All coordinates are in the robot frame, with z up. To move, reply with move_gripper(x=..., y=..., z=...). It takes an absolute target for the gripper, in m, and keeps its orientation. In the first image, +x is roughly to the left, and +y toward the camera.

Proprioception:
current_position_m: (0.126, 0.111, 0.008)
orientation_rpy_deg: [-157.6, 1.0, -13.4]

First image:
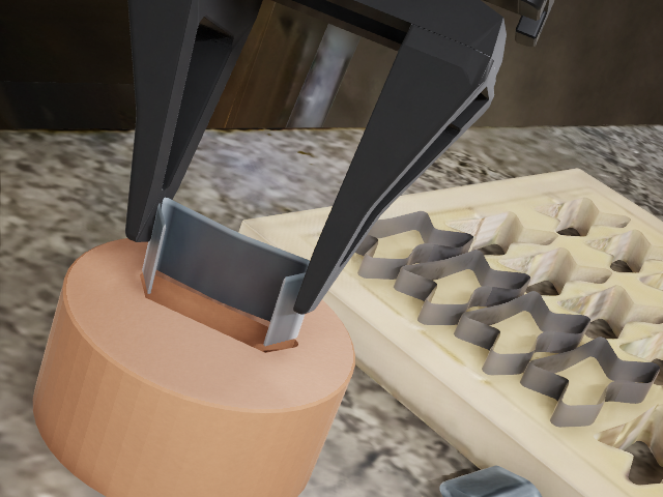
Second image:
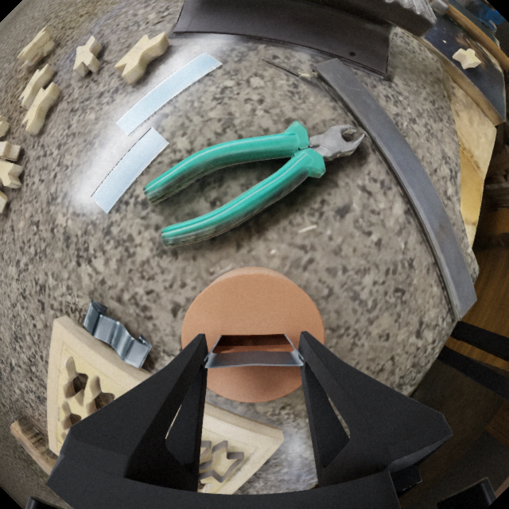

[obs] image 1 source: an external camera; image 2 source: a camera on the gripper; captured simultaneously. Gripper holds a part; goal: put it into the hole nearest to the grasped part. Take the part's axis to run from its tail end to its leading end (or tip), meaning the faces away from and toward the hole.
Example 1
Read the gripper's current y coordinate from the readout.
0.111
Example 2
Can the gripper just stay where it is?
move_gripper(x=0.126, y=0.111, z=0.008)
